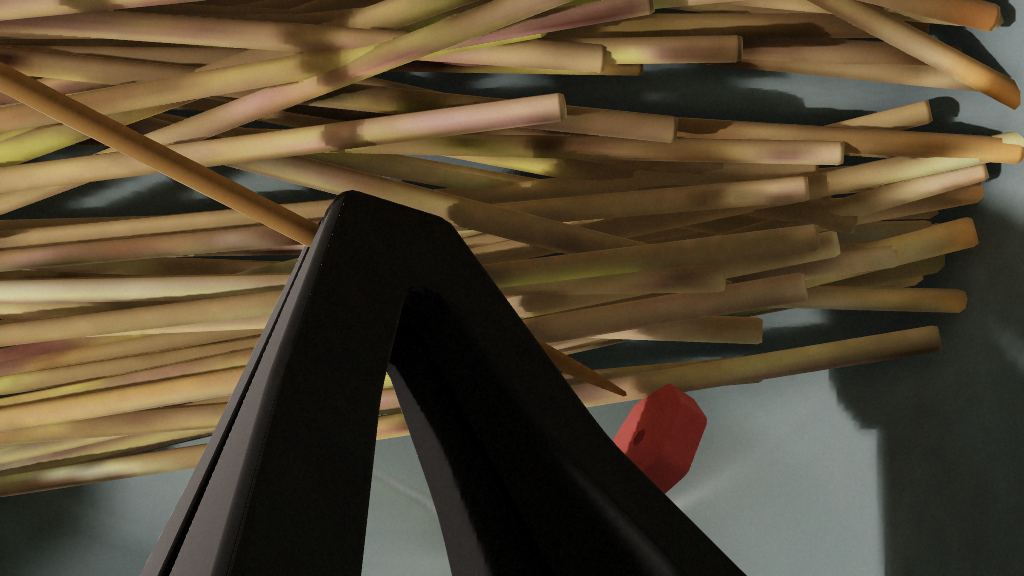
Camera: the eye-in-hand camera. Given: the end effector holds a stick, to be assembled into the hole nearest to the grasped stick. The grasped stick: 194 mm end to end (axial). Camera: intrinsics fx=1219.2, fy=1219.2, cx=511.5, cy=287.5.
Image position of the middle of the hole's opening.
[639, 437]
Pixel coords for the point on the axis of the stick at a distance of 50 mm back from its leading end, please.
[248, 202]
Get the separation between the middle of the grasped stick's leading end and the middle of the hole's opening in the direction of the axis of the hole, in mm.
3.0 mm
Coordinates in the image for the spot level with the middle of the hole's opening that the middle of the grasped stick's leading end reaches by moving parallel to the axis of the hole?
[646, 408]
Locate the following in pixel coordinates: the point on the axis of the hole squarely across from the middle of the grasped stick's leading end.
[619, 423]
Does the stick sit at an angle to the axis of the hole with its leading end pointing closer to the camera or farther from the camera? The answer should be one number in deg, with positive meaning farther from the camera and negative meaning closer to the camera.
6
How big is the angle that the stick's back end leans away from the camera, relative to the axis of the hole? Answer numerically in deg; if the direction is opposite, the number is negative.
-6
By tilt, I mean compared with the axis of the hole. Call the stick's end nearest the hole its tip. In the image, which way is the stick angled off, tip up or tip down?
Tip up
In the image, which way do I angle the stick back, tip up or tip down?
Tip down
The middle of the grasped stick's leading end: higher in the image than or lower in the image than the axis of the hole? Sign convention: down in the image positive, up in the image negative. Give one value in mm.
-3.3
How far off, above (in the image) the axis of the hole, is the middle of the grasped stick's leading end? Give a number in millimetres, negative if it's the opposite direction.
3.3
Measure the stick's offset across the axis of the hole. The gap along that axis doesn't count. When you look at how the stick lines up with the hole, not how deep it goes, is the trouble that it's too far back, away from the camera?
Yes
